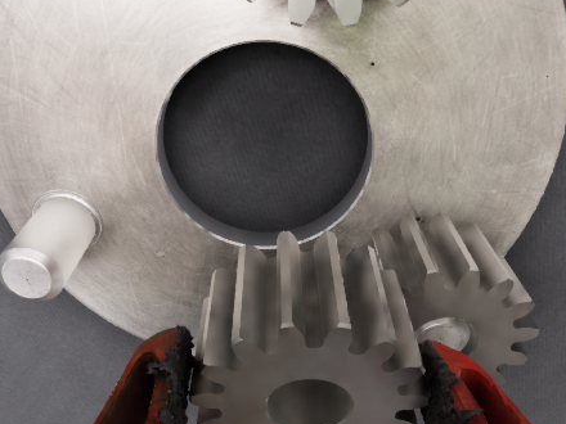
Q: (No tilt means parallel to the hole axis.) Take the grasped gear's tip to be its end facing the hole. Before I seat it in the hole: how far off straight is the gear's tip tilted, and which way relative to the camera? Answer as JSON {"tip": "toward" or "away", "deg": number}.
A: {"tip": "toward", "deg": 5.1}

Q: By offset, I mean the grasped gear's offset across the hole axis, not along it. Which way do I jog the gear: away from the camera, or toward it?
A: toward

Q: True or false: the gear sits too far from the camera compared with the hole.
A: True

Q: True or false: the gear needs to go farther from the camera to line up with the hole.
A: False

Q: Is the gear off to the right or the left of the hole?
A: It's off to the right.

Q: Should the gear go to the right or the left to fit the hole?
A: It should go to the left.
